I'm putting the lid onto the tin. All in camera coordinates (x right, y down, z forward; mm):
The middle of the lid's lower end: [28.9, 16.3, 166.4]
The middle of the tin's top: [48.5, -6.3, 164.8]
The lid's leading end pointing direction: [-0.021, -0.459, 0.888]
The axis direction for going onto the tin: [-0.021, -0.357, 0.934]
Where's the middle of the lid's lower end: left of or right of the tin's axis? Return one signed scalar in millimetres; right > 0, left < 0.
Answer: -20
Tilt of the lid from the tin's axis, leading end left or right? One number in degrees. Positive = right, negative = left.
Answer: 0
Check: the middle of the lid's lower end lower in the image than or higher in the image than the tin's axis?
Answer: Lower
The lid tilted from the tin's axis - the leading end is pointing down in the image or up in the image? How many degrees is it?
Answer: 6 degrees up
